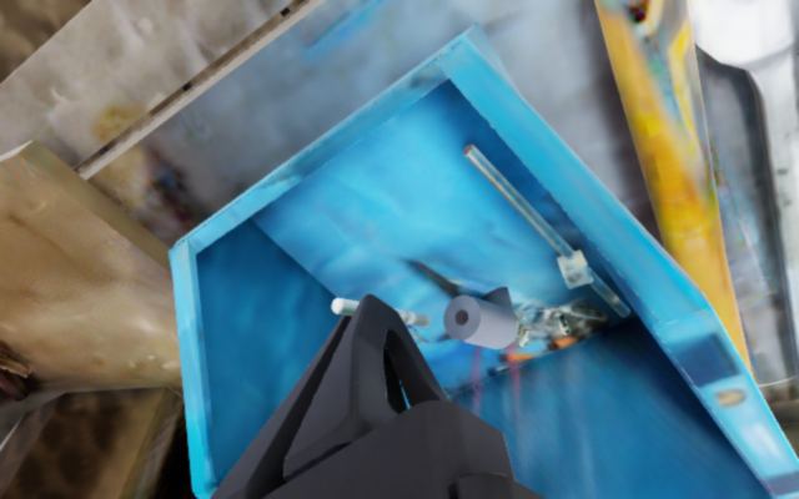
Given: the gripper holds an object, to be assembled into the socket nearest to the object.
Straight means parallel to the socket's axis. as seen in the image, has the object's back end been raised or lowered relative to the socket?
it's been lowered.

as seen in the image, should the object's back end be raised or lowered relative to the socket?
it should be raised.

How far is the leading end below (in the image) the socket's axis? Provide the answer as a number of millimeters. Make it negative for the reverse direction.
5

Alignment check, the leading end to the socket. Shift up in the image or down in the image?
up

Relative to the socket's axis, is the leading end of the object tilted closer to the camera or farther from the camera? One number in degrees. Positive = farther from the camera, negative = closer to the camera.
2.8

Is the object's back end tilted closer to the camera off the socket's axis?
yes

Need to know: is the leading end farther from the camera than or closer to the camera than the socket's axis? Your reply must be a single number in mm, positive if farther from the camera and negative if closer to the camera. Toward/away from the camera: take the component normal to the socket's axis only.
2

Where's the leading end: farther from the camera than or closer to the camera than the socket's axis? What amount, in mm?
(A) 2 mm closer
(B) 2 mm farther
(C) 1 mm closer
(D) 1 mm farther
B

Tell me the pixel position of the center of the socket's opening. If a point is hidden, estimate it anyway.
[461, 317]

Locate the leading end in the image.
[425, 321]

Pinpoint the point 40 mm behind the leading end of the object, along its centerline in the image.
[351, 308]

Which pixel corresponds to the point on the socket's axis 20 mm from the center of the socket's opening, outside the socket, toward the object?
[431, 308]

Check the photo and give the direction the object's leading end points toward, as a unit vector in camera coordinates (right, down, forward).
[0.63, 0.20, 0.75]

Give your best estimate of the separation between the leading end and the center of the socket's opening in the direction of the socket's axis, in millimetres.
19 mm

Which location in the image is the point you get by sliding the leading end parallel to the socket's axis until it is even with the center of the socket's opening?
[454, 328]

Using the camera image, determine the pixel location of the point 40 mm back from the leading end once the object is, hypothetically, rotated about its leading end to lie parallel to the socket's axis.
[349, 301]
